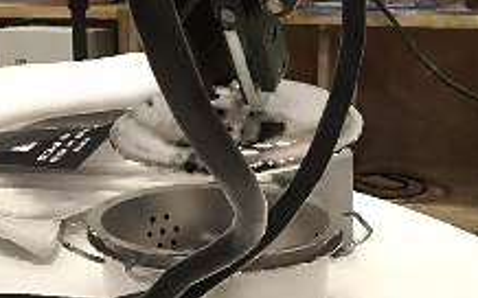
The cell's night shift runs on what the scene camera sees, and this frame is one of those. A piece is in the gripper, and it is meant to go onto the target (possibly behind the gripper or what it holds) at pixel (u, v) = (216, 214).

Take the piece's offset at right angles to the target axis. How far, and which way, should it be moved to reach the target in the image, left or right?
7.6 mm left
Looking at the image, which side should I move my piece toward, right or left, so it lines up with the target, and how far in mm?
Left, 7.6 mm
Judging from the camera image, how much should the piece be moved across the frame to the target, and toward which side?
7.6 mm toward the left
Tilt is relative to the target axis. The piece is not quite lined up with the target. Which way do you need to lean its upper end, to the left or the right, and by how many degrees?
To the right, 4°
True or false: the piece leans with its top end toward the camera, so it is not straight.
True
